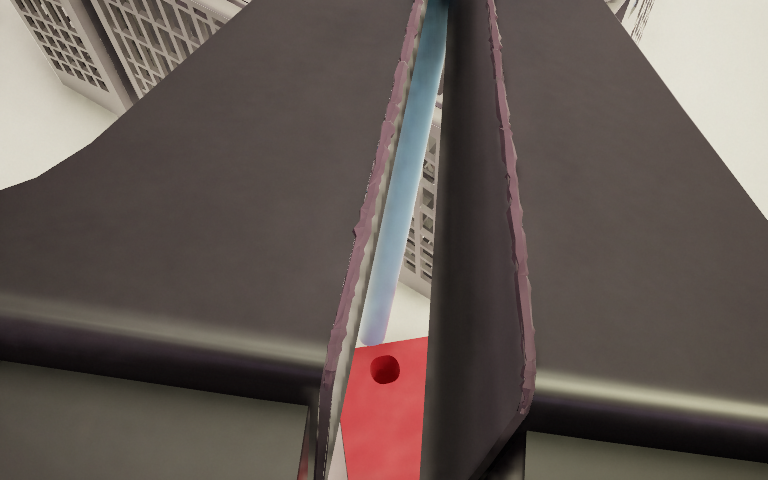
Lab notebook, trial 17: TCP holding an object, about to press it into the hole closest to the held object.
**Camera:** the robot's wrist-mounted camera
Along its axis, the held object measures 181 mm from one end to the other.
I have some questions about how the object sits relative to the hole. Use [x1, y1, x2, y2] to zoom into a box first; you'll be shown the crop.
[300, 280, 430, 410]
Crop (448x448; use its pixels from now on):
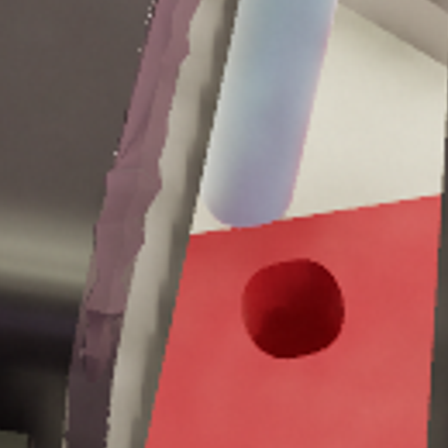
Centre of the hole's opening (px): (293, 308)
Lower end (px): (246, 188)
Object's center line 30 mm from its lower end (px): (271, 57)
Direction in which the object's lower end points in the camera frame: [-0.07, 0.42, 0.91]
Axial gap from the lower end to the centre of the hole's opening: 9.7 mm
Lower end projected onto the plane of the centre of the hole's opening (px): (252, 230)
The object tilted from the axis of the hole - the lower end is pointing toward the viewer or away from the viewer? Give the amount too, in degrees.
Away, 4°
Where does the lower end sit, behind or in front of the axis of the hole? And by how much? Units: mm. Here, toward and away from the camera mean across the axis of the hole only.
Behind, 7.4 mm
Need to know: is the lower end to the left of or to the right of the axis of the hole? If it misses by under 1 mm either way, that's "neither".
Left
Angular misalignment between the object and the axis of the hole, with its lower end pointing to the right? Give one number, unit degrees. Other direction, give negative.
-6
